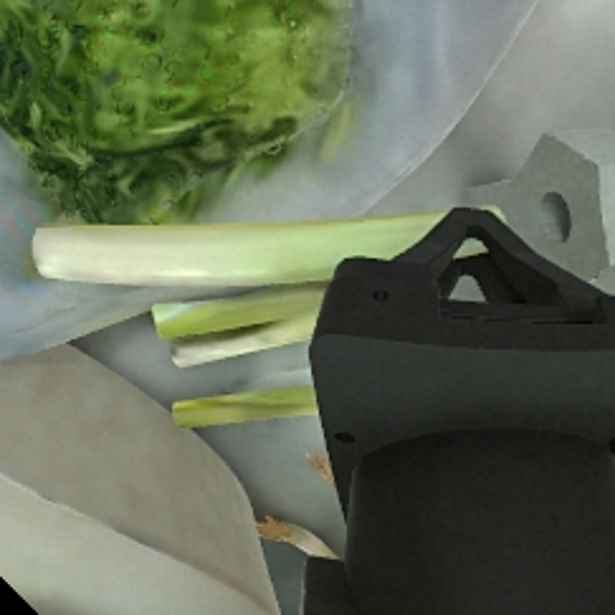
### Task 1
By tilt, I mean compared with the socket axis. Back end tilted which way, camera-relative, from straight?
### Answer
Away from the camera.
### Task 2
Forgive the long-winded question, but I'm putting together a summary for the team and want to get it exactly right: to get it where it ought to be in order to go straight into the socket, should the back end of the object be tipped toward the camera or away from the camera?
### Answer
Toward
